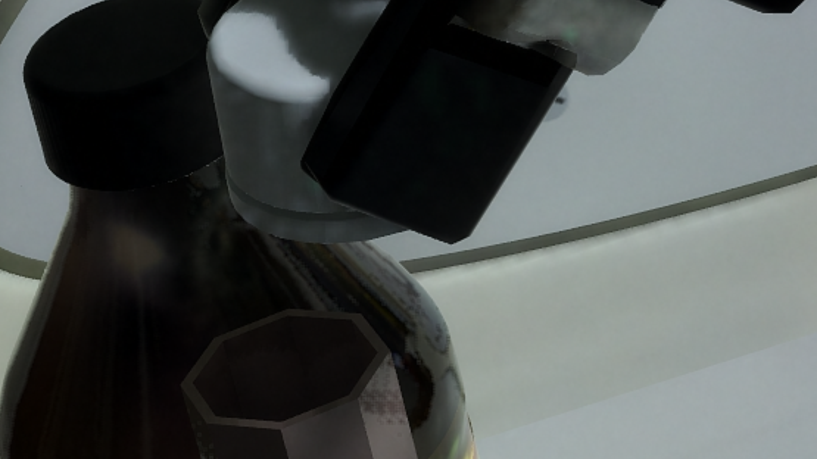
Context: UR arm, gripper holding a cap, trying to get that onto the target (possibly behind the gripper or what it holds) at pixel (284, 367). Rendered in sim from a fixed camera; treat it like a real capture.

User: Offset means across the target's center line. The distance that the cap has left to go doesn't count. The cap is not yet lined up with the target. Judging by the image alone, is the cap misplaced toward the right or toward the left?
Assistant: Toward the right
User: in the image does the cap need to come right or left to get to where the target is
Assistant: left
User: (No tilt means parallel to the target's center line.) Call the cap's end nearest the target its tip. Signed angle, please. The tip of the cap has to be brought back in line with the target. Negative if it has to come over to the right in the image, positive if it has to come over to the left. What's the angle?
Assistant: -3°
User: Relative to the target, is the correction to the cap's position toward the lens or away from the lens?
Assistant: Away from the lens
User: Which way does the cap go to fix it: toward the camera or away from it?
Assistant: Away from the camera, 1.3 mm.
